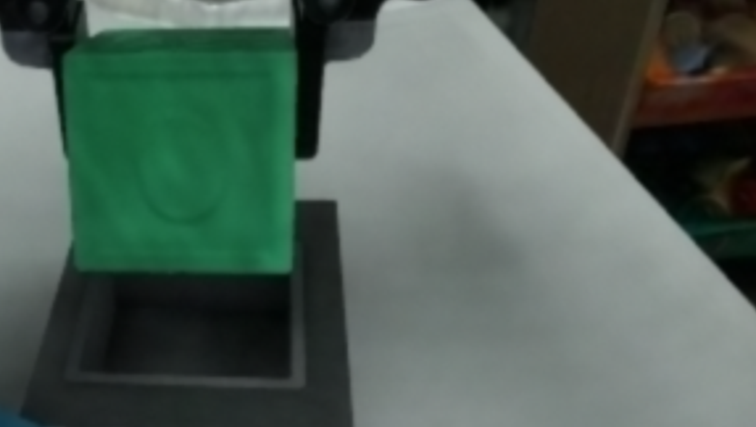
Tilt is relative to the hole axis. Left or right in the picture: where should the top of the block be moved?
Left
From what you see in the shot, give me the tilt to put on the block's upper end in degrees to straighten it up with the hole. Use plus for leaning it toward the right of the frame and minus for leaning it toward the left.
-2°
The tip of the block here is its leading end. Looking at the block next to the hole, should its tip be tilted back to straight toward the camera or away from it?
Its tip should be tilted back away from the camera.
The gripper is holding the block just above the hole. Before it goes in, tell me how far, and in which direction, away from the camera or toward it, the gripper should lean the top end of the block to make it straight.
18 degrees, toward the camera
